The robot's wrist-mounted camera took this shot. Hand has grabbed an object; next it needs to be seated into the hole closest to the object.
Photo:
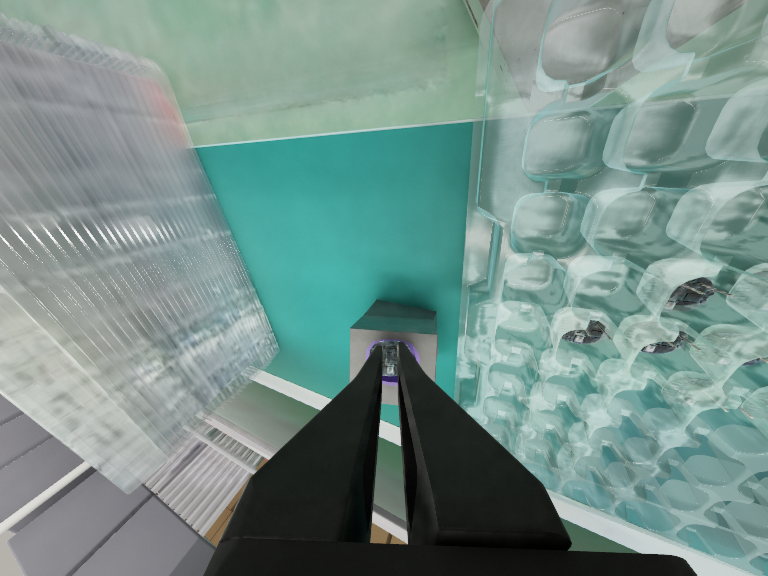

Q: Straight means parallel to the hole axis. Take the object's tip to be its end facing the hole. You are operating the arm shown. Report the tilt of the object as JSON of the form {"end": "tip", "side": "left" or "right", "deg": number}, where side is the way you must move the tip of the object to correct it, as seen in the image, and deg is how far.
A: {"end": "tip", "side": "right", "deg": 7}
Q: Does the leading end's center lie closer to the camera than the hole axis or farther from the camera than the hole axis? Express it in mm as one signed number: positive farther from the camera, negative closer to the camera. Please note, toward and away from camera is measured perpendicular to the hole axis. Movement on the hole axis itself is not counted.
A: -6.1
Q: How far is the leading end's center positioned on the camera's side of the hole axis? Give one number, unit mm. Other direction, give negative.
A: 6.1
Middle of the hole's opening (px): (391, 362)
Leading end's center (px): (390, 358)
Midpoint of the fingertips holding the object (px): (389, 353)
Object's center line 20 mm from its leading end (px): (390, 375)
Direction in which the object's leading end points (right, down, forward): [0.03, -0.11, 0.99]
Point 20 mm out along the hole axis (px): (387, 379)
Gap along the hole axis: 8.1 mm
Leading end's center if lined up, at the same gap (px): (390, 368)
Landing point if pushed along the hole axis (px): (391, 352)
